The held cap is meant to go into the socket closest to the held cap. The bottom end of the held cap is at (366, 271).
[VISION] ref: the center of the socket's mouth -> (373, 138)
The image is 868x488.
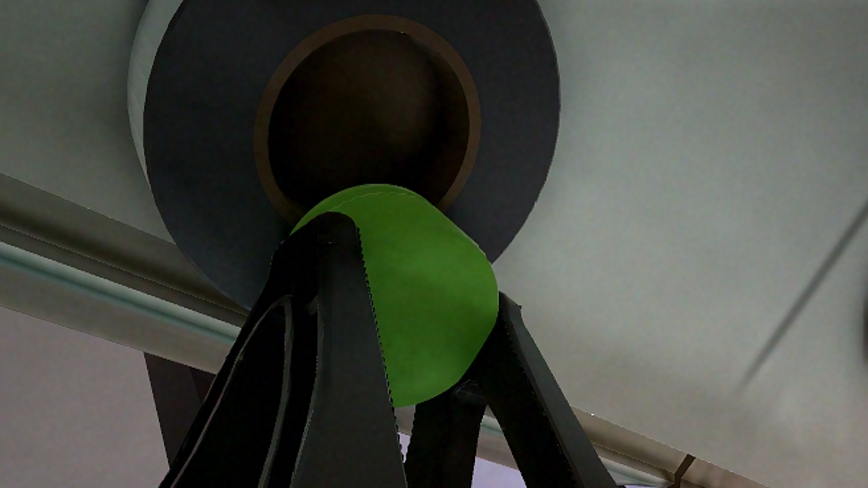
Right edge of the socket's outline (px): (469, 127)
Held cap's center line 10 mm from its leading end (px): (389, 298)
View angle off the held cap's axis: 31°
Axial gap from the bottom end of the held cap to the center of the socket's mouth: 2.1 mm
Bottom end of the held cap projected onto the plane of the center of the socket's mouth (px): (362, 266)

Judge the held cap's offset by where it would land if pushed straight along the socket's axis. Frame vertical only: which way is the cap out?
Toward the bottom

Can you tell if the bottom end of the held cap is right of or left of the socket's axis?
Left

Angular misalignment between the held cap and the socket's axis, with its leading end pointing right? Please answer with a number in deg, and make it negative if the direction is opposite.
-1
